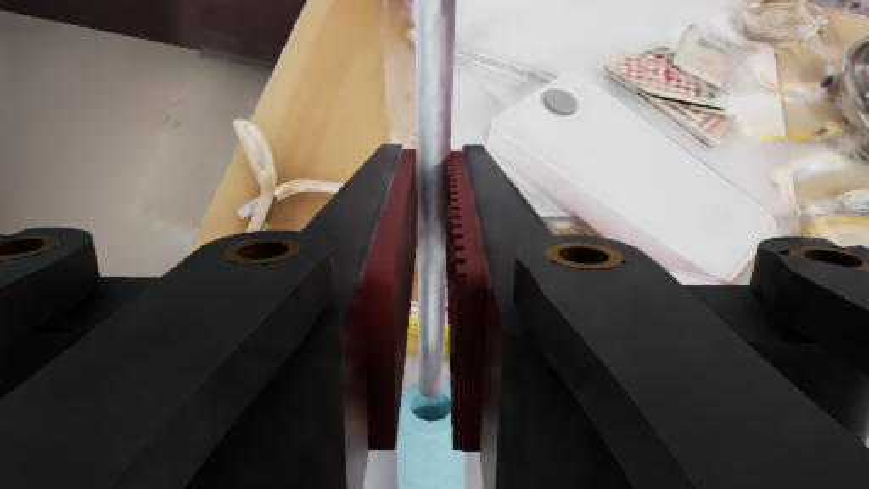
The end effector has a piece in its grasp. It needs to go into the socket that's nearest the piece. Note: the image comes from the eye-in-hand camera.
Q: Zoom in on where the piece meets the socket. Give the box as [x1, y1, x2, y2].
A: [360, 300, 530, 470]
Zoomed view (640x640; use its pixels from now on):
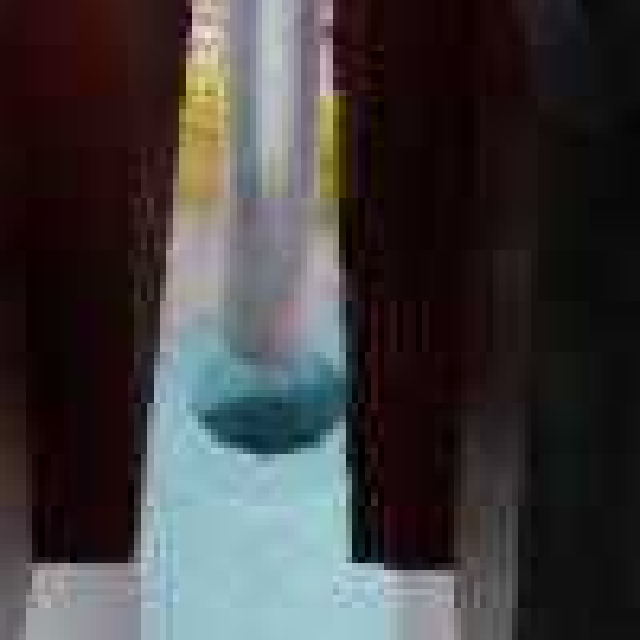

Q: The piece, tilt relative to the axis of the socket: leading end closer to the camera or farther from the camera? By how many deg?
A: farther, 8°

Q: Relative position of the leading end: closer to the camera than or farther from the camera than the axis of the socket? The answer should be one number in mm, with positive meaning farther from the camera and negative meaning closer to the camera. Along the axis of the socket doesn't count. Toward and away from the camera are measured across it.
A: 5.2

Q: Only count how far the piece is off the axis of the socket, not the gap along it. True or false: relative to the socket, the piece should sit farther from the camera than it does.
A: False
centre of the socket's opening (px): (269, 396)
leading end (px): (267, 330)
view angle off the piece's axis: 36°
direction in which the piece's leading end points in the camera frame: [-0.01, 0.76, 0.64]
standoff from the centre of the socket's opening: 1.4 mm
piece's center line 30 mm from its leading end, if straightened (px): (266, 14)
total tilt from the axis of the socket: 8°
